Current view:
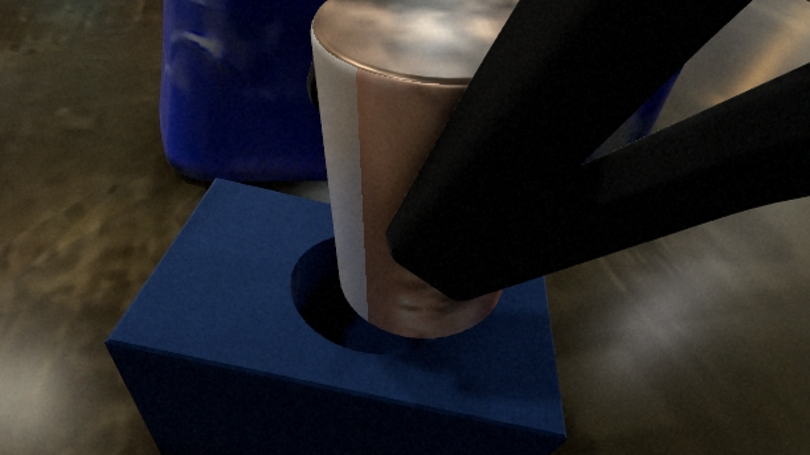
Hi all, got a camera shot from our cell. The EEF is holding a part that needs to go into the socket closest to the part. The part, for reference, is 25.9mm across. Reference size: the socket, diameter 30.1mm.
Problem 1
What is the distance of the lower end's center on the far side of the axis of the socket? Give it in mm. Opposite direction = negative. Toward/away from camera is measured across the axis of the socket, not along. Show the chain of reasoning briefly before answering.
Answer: Lower end at [420, 275], socket at [373, 287]
Gap along the axis ≈ 9.7 mm
Pushed straight in, it lands at [407, 314]
Its miss has a component of 16.6 px to the near side
Scale that way ≈ 3.97 px/mm
Offset = 16.6 / 3.97 = 4.2 mm
So: -4.2
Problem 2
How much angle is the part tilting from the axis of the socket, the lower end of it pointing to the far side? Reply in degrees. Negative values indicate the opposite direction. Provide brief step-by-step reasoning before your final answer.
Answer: If it were straight, the part would be seen about 49° from end-on
It's seen about 44° from end-on
Its top leans 49 - 44 = 5° to the near side, so its lower end points to the far side
So: 5
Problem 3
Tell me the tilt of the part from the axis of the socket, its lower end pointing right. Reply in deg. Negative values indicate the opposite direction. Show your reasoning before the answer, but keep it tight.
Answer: Lower end at [420, 275]
30 mm back along its center line: [439, 79]
If it were straight, that would be at [486, 77]
The difference has a component of 45.2 px left
At about 9.26 px/mm, that's 45.2 / 9.26 = 4.9 mm
Its top leans asin(4.9 / 30) = 9° that way, so its lower end points right
So: 9
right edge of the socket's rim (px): [452, 309]
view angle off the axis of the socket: 45°
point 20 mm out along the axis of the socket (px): [394, 194]
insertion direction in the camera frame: [-0.17, 0.61, 0.78]
